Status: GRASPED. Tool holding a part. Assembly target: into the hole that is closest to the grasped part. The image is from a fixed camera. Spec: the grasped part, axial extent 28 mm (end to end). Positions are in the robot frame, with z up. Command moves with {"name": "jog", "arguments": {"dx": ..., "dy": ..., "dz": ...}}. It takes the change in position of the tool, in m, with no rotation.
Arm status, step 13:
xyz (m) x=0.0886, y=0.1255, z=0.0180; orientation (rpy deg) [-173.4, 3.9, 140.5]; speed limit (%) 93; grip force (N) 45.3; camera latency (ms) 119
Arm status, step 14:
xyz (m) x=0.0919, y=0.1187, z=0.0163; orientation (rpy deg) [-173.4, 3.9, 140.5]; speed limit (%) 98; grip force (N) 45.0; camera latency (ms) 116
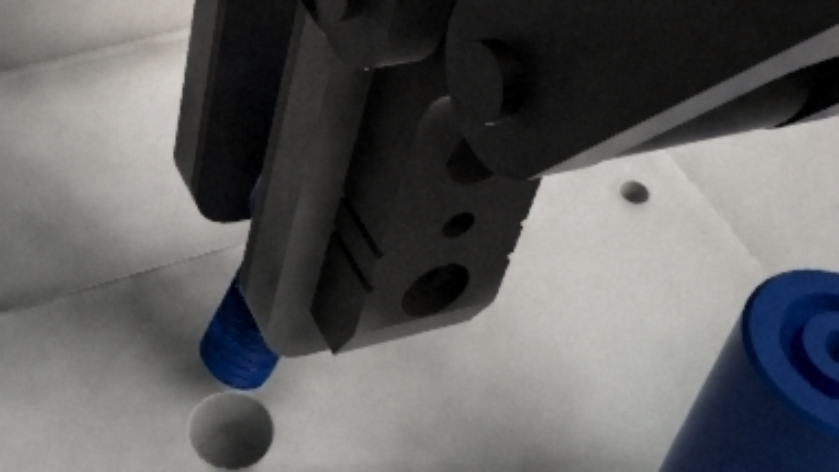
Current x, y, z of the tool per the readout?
x=0.0919, y=0.1187, z=0.0163
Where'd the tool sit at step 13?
x=0.0886, y=0.1255, z=0.0180
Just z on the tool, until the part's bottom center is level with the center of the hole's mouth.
{"name": "jog", "arguments": {"dx": 0.0000, "dy": 0.0000, "dz": -0.0055}}
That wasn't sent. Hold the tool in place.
{"name": "jog", "arguments": {"dx": 0.0000, "dy": 0.0000, "dz": 0.0000}}
